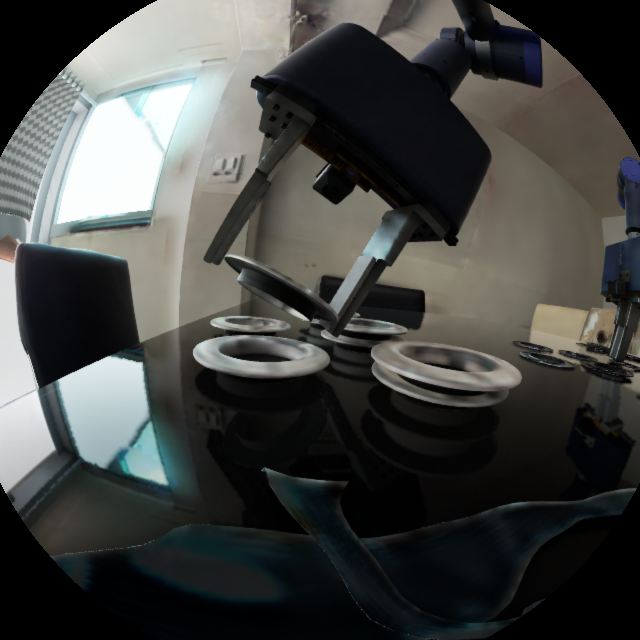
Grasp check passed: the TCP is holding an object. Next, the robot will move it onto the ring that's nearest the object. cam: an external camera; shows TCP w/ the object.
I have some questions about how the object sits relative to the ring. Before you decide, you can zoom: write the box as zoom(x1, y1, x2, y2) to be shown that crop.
zoom(180, 190, 420, 430)
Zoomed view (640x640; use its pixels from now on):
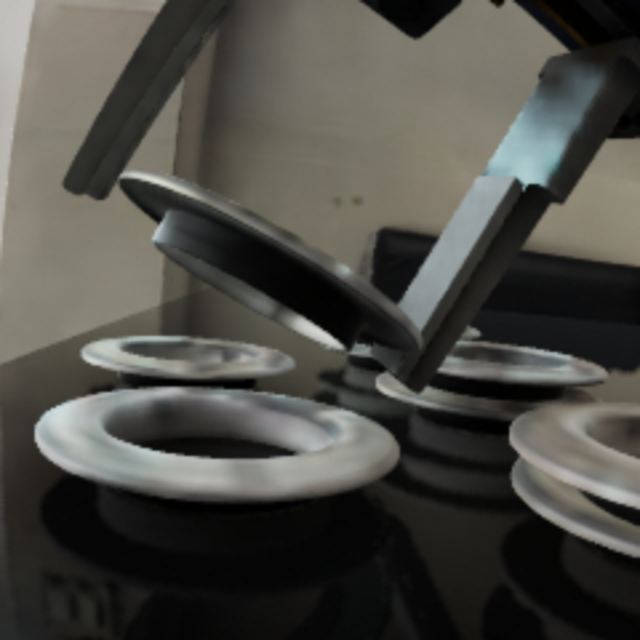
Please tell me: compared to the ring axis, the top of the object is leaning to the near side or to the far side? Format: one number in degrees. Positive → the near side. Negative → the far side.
-8.7
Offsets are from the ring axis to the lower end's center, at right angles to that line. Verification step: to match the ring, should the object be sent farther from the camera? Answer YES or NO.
NO
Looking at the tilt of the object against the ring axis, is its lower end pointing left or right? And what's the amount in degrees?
24.9° left
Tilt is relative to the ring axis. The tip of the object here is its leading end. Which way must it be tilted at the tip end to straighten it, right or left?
right
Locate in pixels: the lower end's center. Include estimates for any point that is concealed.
x=249, y=298
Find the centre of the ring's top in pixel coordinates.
x=218, y=419
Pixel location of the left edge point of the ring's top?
x=47, y=407
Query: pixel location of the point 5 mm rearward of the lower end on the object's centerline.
x=262, y=275
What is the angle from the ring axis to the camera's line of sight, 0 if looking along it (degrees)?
75.7
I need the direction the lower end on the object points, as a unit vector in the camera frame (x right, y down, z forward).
[-0.47, 0.88, -0.11]
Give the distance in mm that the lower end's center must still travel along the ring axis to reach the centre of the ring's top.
21.6 mm
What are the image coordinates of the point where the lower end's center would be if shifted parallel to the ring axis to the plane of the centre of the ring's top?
x=241, y=409
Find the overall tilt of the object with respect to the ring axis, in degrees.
26.3
